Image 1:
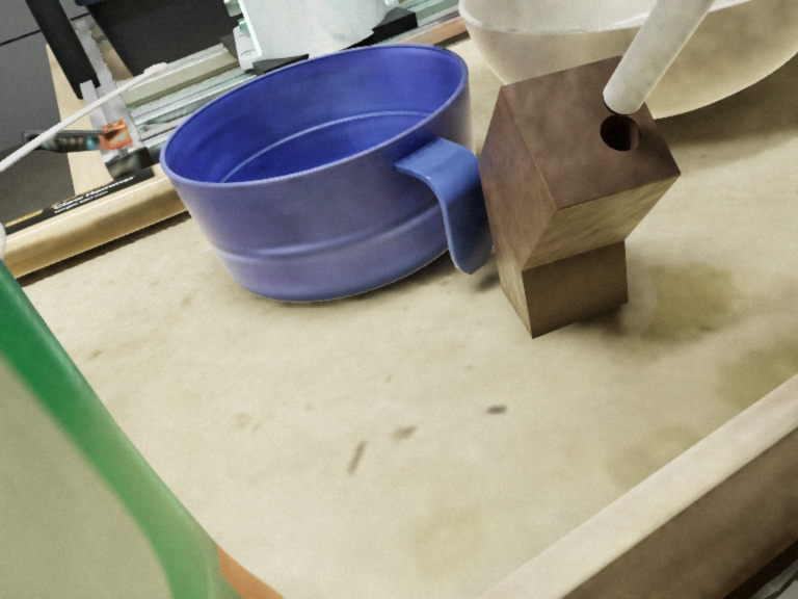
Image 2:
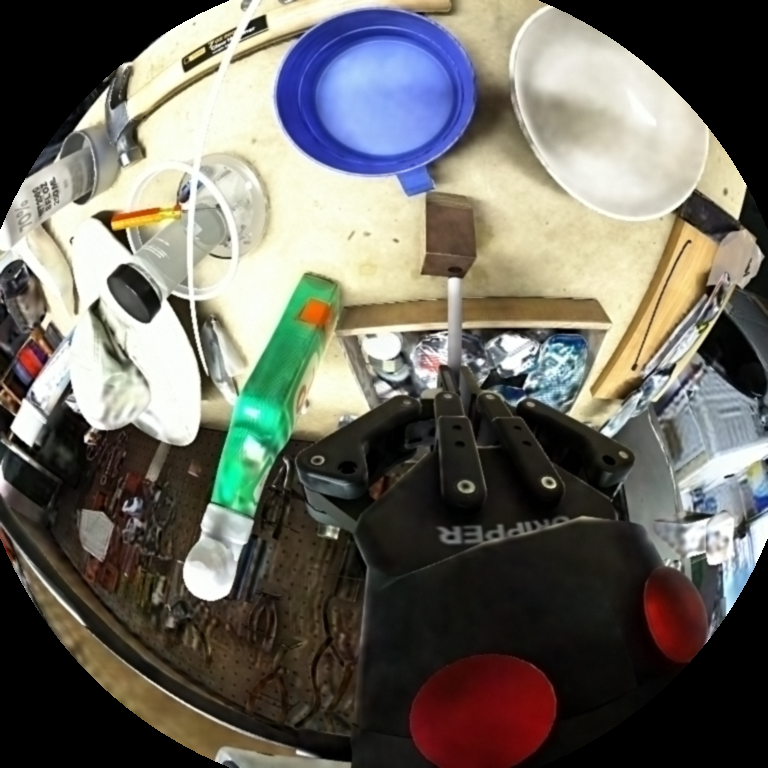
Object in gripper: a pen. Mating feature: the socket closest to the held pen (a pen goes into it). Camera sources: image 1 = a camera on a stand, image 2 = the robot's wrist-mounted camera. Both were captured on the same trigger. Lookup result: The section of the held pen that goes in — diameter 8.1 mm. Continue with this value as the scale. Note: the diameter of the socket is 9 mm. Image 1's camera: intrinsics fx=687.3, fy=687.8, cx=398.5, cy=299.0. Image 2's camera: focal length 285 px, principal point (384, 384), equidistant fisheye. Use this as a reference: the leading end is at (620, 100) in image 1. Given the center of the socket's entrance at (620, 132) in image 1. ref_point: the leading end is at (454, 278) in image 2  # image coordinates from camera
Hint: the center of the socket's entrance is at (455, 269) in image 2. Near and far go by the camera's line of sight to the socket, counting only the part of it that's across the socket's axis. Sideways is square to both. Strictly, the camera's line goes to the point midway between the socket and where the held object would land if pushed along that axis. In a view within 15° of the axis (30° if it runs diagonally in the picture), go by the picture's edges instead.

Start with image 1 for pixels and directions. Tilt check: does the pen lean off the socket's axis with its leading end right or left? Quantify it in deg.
left, 2°
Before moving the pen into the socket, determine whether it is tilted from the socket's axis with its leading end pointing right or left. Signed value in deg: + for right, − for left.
-2
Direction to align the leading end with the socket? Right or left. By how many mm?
right, 3.5 mm
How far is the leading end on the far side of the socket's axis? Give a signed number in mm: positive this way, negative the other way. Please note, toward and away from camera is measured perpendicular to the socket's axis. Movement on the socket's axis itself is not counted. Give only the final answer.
1.3
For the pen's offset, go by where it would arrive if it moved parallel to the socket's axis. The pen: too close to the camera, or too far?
Too far
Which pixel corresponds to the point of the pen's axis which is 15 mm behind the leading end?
(650, 54)
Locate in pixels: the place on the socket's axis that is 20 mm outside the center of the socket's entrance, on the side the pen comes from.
(657, 73)
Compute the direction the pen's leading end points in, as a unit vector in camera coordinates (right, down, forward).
[-0.06, 0.29, 0.95]
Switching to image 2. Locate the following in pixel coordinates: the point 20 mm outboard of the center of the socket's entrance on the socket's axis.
(455, 299)
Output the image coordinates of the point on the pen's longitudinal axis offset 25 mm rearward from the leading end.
(454, 318)
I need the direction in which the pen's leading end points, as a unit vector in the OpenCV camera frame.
[0.03, -1.00, -0.02]
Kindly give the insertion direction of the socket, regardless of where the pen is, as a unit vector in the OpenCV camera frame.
[0.05, -1.00, 0.02]
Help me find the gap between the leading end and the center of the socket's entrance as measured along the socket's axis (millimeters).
7.2 mm
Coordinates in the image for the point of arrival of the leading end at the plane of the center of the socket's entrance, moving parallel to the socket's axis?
(454, 267)
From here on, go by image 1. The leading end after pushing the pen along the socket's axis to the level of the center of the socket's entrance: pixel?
(608, 120)
